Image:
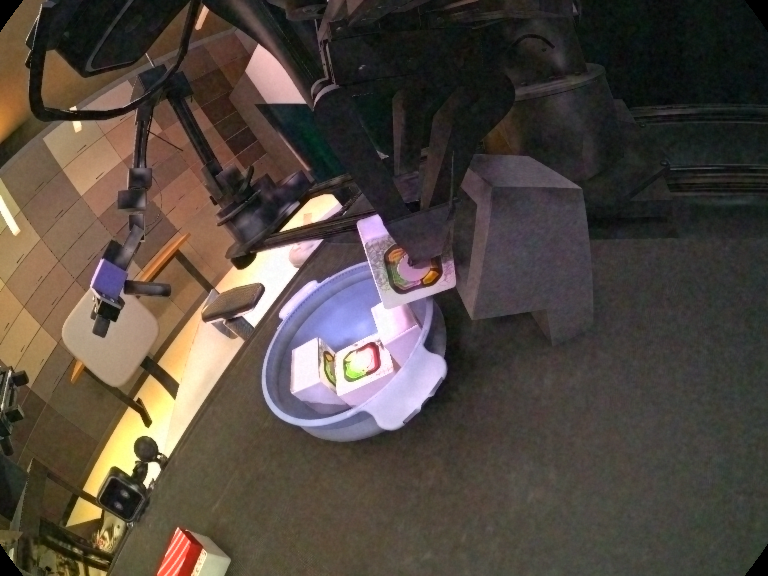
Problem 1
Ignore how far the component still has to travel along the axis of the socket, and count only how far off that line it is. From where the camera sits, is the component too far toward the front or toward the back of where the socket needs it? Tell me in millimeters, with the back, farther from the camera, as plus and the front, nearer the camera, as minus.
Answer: +10.5 mm

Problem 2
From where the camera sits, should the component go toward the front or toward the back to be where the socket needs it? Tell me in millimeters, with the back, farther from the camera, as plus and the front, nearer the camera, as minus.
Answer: -10.5 mm

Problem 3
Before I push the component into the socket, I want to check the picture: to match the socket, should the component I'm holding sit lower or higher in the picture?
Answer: higher

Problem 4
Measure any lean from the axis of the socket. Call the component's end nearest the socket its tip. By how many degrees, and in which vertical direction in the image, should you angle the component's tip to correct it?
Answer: 13° down
